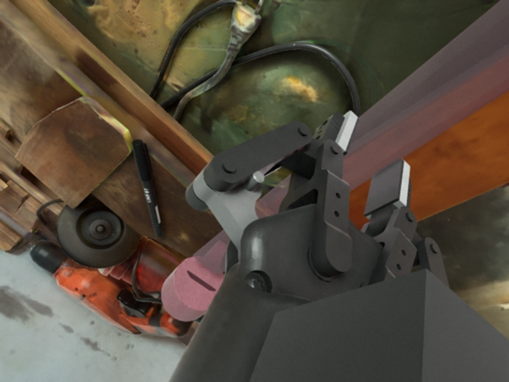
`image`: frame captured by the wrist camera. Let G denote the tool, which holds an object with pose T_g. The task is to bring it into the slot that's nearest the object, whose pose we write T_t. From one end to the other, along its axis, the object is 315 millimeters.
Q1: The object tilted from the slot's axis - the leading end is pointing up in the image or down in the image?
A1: Up

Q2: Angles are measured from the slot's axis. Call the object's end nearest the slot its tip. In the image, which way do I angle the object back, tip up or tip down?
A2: Tip down

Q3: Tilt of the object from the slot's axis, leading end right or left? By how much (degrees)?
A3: 3° left

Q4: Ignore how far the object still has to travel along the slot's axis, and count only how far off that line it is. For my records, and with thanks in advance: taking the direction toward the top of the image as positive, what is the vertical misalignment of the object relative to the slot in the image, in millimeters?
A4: +10.1 mm

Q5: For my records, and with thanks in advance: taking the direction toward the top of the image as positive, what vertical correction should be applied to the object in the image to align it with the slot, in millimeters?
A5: -10.1 mm
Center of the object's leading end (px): [205, 265]
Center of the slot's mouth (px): [201, 282]
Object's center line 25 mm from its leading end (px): [216, 257]
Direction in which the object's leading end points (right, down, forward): [-0.54, 0.47, 0.70]
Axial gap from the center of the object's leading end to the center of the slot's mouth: 21.0 mm
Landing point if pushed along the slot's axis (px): [198, 272]
